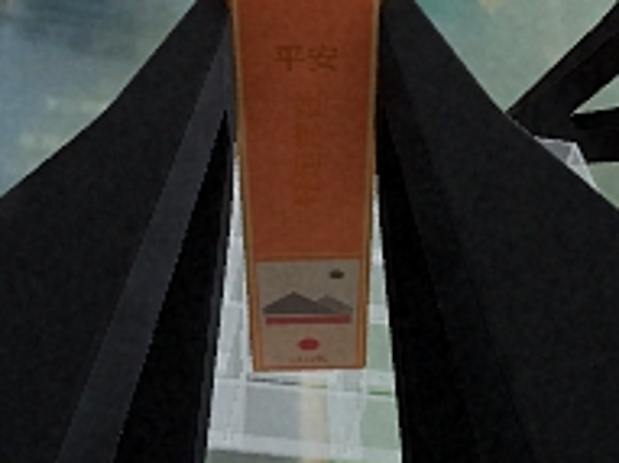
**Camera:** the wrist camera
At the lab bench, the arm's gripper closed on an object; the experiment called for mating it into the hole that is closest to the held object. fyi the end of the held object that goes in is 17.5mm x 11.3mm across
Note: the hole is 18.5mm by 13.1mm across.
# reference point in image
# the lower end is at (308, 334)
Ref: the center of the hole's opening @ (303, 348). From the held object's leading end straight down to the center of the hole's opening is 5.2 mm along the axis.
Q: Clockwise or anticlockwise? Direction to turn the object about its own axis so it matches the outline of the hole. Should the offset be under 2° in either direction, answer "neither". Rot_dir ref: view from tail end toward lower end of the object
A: neither
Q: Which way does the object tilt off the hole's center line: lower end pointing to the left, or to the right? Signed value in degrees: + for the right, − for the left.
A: 9
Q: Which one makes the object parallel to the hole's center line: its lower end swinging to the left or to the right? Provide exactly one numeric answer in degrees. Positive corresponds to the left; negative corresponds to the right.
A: 9
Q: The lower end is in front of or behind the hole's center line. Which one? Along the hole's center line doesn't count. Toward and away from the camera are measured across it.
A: in front
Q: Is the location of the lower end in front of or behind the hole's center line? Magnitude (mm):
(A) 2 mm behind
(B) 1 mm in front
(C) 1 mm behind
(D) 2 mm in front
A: D
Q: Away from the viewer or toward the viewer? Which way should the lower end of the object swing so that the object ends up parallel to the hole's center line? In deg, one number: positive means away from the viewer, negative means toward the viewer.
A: -17
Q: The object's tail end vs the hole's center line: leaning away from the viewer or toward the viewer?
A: toward
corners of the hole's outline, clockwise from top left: (247, 306), (355, 319), (362, 392), (246, 379)
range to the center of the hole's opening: 17.6 cm
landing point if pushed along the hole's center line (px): (301, 359)
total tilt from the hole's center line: 19°
